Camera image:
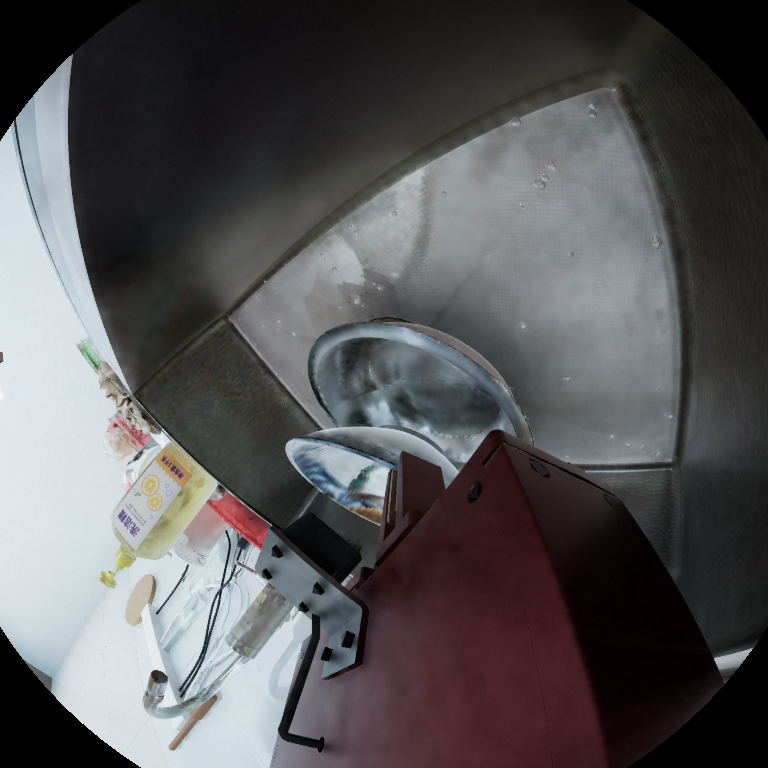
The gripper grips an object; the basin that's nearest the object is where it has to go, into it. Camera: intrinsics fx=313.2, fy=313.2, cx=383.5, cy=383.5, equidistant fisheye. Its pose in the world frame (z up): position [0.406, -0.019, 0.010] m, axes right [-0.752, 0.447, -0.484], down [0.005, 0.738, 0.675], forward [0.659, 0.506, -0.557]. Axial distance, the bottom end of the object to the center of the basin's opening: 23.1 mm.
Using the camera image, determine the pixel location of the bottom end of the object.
(409, 449)

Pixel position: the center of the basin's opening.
(408, 428)

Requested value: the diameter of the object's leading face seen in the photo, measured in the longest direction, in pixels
79 px

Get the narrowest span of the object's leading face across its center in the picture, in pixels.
34 px

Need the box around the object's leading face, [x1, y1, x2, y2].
[373, 424, 446, 469]

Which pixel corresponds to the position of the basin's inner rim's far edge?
(388, 465)

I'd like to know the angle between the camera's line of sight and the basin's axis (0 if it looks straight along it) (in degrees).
60.5°

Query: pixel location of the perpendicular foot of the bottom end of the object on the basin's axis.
(396, 448)

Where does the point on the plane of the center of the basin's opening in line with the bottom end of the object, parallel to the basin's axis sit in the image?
(420, 428)

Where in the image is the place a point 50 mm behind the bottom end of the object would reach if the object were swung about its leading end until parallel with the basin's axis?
(379, 499)

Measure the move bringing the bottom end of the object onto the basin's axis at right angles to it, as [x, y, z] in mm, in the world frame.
[14.0, 1.9, 0.0]

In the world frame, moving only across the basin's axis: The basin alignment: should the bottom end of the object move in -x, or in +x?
+x

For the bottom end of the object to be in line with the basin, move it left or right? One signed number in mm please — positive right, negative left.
-9

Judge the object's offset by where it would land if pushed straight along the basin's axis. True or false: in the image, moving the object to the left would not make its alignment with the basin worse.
True

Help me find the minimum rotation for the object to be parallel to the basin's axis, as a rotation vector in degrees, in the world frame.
[4, 3, 0]

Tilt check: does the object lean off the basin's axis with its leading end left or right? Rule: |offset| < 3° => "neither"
left

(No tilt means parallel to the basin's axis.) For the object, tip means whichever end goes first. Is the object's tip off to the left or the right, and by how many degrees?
The left, 4.6°

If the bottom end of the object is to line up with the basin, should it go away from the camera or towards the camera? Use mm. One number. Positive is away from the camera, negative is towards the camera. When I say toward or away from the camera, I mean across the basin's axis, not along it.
11

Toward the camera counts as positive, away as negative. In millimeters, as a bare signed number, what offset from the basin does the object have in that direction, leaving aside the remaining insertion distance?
11
